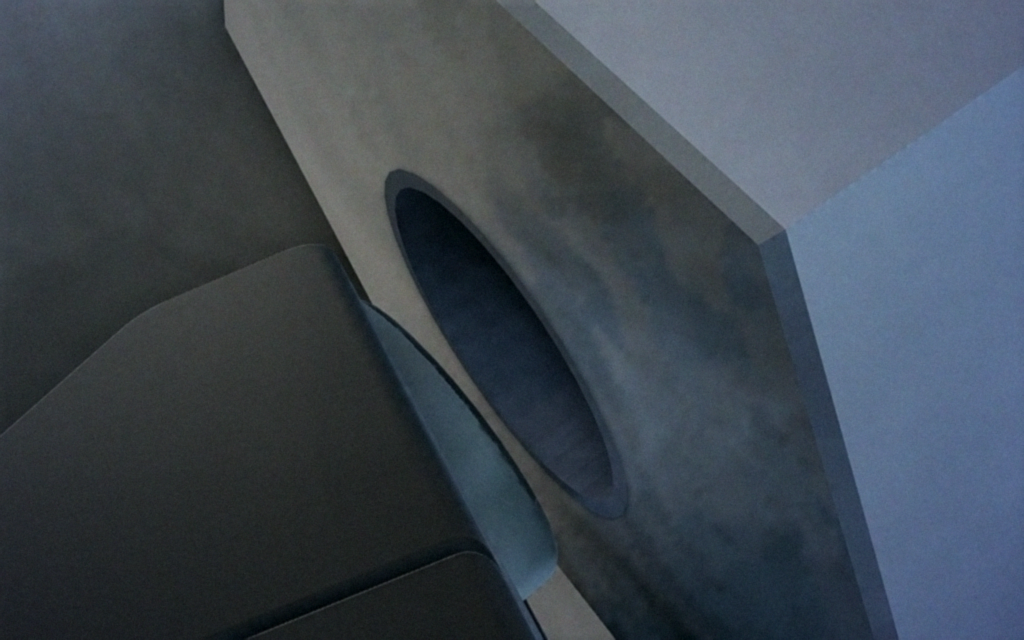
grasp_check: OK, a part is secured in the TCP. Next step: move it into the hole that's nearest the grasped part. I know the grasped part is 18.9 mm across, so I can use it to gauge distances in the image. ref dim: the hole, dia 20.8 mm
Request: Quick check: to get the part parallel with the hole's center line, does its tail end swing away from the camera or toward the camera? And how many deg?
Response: 2° away
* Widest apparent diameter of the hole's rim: 372 px
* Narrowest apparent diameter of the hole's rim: 87 px
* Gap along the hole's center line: 4.8 mm
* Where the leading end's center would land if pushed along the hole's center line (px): (522, 384)
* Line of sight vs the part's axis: 79°
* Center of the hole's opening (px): (498, 347)
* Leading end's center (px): (453, 431)
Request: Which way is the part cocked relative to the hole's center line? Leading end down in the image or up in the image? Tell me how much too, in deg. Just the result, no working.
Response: 4° up
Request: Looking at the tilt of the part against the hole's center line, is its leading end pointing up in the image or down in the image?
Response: Up
